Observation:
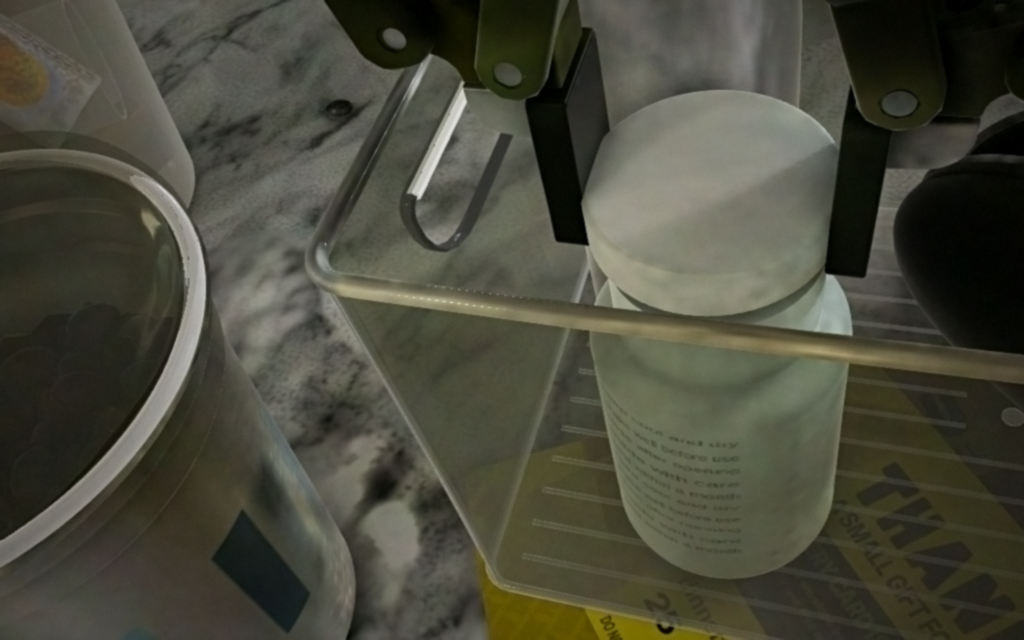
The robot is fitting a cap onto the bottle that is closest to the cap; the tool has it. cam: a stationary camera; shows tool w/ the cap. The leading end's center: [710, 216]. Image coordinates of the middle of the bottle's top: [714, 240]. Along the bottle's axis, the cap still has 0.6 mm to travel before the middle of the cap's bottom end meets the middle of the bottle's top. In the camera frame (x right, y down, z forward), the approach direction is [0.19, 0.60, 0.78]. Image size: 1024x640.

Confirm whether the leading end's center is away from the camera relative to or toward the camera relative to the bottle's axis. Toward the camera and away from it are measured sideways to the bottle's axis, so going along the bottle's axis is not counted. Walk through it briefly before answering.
Leading end at [710, 216], bottle at [714, 240]
Gap along the axis ≈ 0.6 mm
Pushed straight on, it lands at [711, 219]
Its miss has a component of 21.2 px away from the camera
Scale that way ≈ 4.03 px/mm
Offset = 21.2 / 4.03 = 5.3 mm
Answer: away
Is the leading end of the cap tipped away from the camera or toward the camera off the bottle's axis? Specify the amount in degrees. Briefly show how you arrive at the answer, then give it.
If it were straight, the cap would be seen about 42° from end-on
It's seen about 42° from end-on
Its rear end leans 42 - 42 = 0°
Answer: 0 degrees
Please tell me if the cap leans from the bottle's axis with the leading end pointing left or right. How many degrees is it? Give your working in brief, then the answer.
Leading end at [710, 216]
10 mm back along its center line: [709, 179]
If it were straight, that would be at [708, 179]
The difference has a component of 0.2 px right
At about 5.7 px/mm, that's 0.2 / 5.7 = 0.0 mm
Its rear end leans asin(0.0 / 10) = 0° that way
Answer: 0 degrees
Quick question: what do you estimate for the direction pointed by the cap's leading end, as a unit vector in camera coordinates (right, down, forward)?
[0.19, 0.59, 0.78]
